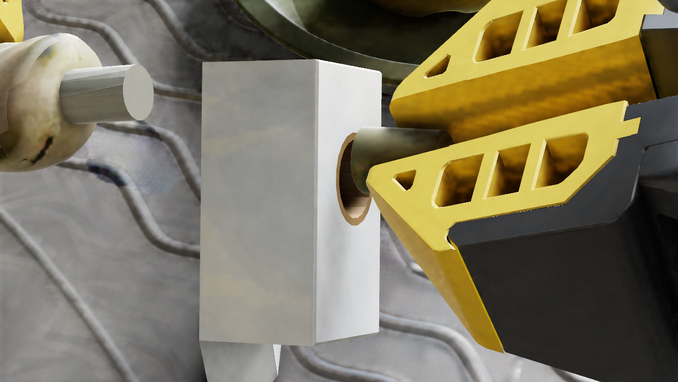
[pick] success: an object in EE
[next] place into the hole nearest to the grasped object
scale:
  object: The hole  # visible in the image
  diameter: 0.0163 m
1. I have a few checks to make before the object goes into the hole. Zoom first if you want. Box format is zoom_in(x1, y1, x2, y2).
zoom_in(250, 50, 450, 250)
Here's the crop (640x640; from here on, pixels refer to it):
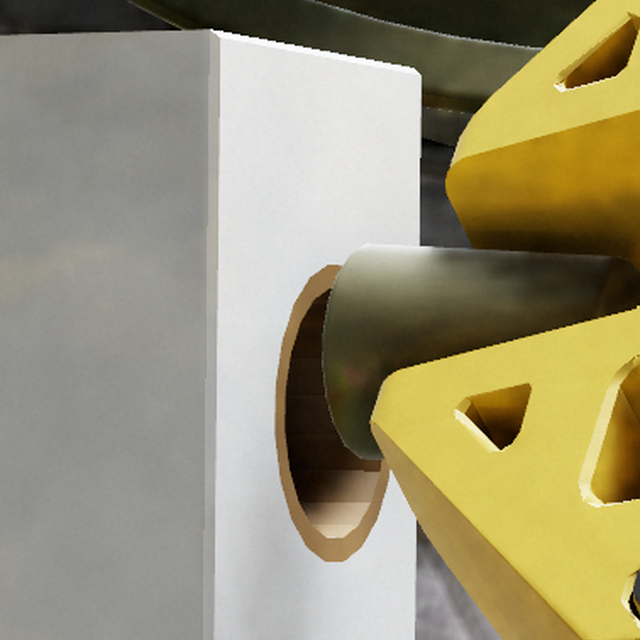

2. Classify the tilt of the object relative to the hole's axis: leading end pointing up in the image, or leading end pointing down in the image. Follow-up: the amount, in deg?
up, 1°

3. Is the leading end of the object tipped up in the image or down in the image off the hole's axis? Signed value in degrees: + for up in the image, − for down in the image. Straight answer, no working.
1

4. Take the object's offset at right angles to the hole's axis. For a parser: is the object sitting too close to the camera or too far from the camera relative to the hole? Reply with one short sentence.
It is too close to the camera.

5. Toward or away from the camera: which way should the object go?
Away from the camera
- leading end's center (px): (364,351)
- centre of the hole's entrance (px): (336,413)
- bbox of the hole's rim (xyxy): [284, 288, 385, 537]
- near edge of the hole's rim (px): (284,413)
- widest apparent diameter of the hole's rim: 250 px
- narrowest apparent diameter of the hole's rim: 101 px
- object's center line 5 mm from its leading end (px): (435,352)
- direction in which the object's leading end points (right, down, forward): [-0.91, -0.02, 0.42]
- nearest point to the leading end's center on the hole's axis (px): (394,413)
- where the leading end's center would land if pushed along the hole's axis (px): (305,351)
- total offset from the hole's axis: 6 mm
